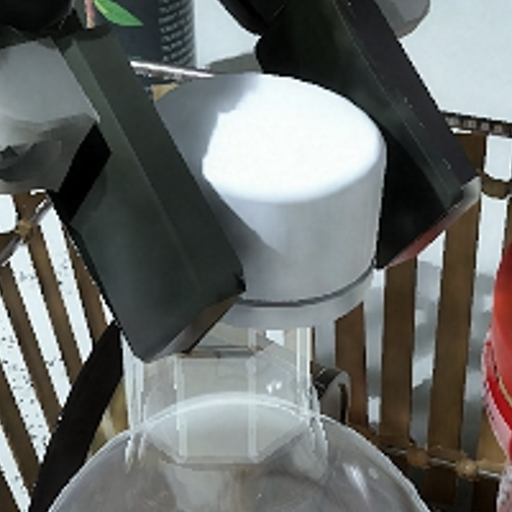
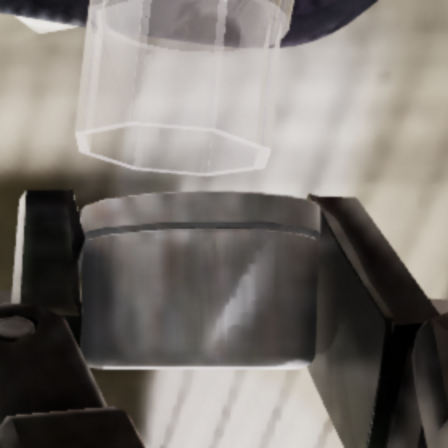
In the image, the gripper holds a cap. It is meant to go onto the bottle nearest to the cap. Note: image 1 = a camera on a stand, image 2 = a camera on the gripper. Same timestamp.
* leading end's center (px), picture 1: (252, 259)
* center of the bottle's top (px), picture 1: (216, 305)
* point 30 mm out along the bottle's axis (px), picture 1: (207, 113)
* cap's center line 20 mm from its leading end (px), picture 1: (268, 128)
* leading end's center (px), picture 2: (198, 209)
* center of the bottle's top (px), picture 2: (171, 151)
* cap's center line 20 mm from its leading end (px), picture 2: (201, 363)
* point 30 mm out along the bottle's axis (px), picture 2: (148, 382)
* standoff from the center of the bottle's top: 6.7 mm
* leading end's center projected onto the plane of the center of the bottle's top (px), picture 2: (203, 159)
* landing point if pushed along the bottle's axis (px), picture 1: (253, 299)
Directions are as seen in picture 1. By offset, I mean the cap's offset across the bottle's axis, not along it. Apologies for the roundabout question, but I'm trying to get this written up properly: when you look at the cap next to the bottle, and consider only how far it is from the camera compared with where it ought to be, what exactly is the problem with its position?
It's too far from the camera
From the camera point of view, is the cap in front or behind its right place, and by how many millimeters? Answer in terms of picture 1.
Behind, 0.8 mm
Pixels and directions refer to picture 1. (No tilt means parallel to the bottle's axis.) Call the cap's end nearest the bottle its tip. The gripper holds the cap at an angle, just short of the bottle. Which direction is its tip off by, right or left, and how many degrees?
Left, 7.4 degrees
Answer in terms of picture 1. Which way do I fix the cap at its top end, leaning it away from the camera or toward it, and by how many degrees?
Toward the camera, 1.7°
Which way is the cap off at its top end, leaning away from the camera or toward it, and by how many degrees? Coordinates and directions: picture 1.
Away from the camera, 1.7°
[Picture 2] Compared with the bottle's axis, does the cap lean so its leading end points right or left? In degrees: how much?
left, 6.5°
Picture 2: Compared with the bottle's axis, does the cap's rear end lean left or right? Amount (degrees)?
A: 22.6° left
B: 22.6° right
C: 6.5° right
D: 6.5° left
C
